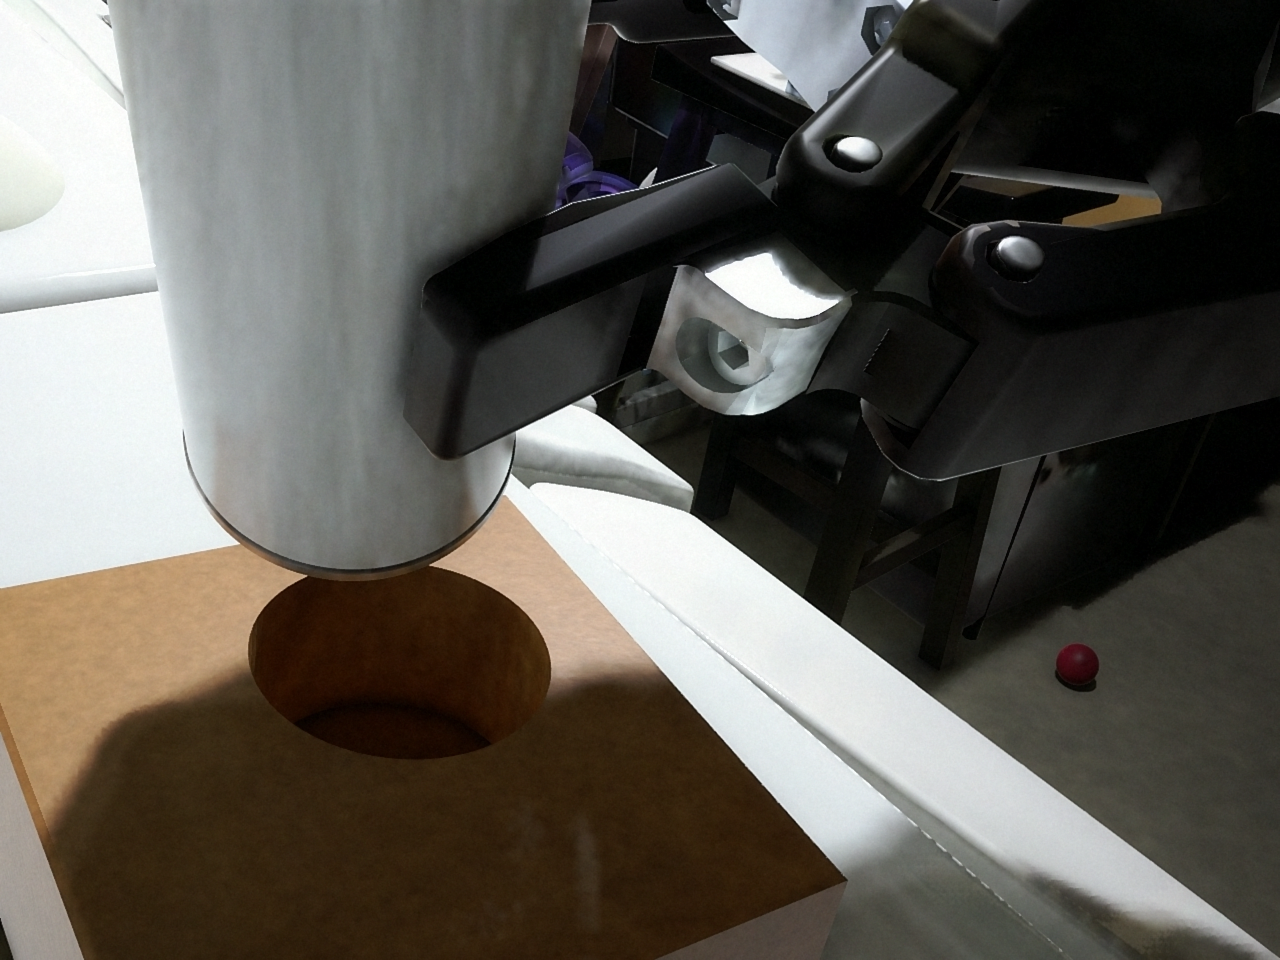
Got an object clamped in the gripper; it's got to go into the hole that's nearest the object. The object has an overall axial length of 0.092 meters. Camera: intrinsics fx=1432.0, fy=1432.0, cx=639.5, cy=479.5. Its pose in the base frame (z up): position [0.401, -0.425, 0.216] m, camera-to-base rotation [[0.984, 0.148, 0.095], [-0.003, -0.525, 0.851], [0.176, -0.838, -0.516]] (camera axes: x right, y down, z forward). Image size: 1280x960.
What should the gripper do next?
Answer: Tilt the object's rear end 2 degrees right and 27 degrees away from the camera, pivoting on its leading end. Move the object 9.3 mm right and 0.6 mm away from the camera. Then guide it straight in.

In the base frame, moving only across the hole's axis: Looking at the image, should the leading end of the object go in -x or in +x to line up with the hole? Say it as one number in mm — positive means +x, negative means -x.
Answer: 9.2

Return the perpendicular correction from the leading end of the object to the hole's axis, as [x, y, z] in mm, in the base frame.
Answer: [9.2, 1.5, 0.0]

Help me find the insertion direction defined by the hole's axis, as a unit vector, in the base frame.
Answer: [0.00, 0.00, -1.00]
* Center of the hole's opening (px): (402, 651)
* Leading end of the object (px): (352, 435)
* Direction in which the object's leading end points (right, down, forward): [-0.16, 0.51, 0.85]
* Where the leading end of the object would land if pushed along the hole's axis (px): (334, 649)
